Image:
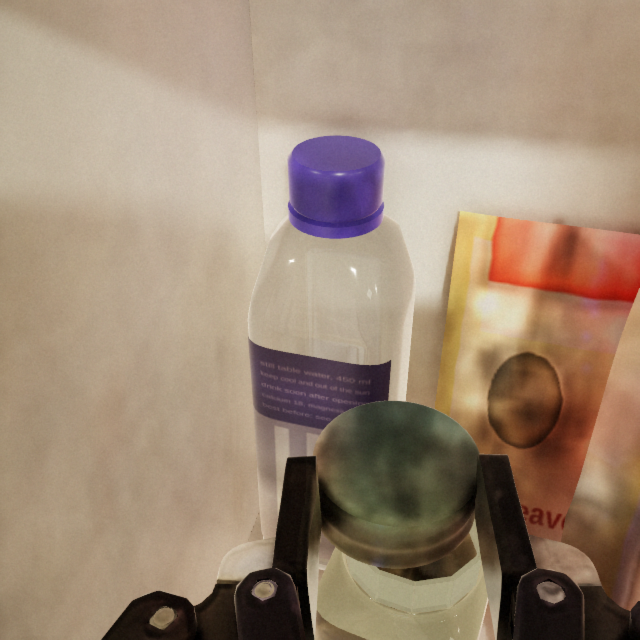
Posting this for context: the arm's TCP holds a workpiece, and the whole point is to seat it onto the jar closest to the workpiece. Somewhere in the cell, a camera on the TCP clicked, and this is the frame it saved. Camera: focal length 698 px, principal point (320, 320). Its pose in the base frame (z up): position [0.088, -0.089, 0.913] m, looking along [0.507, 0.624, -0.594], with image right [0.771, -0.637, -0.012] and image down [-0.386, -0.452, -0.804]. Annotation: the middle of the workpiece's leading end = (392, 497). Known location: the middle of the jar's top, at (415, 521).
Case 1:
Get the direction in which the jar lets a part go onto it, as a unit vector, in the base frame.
[0.00, 0.00, -1.00]

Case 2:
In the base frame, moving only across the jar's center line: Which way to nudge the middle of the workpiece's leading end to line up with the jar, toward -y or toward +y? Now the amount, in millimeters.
6.3 mm -y

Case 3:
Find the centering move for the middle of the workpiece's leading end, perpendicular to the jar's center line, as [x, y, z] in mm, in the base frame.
[2.8, -6.3, 0.0]

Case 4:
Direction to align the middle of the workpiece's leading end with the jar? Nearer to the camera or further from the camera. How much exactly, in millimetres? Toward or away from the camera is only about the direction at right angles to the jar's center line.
2.0 mm nearer

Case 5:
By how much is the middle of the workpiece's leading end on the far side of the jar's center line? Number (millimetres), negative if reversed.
2.0
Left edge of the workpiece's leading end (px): (310, 487)
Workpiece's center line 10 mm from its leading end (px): (394, 471)
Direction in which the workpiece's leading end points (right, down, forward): [0.02, 0.82, 0.57]
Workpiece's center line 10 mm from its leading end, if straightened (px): (394, 472)
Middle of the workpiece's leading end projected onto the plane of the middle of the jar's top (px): (391, 512)
